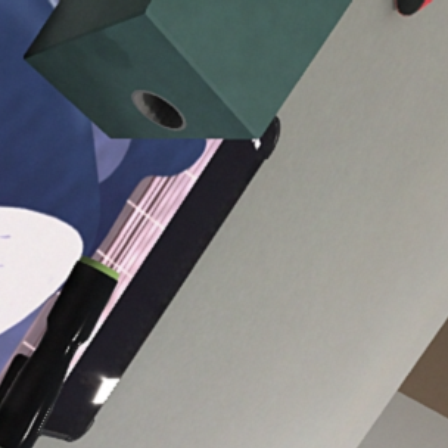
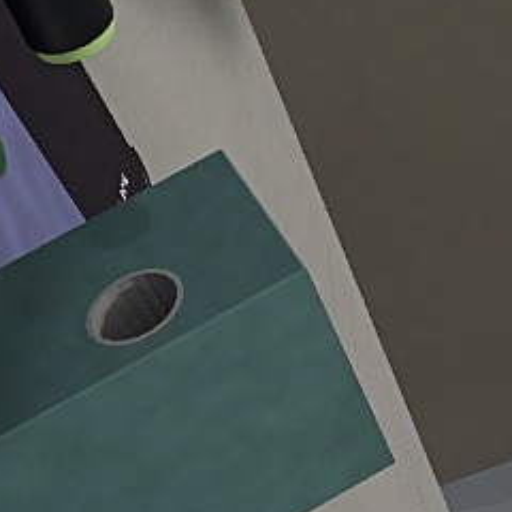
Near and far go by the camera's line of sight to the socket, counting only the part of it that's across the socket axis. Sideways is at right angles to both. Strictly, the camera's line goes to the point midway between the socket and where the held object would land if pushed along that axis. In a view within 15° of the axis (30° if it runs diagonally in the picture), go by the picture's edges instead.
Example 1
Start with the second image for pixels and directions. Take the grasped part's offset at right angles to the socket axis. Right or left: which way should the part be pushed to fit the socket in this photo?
It should be pushed to the left.
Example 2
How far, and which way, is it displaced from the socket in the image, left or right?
9.9 mm right
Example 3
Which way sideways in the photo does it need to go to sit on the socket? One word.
left
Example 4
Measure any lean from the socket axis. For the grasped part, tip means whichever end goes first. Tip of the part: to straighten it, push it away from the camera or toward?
Toward
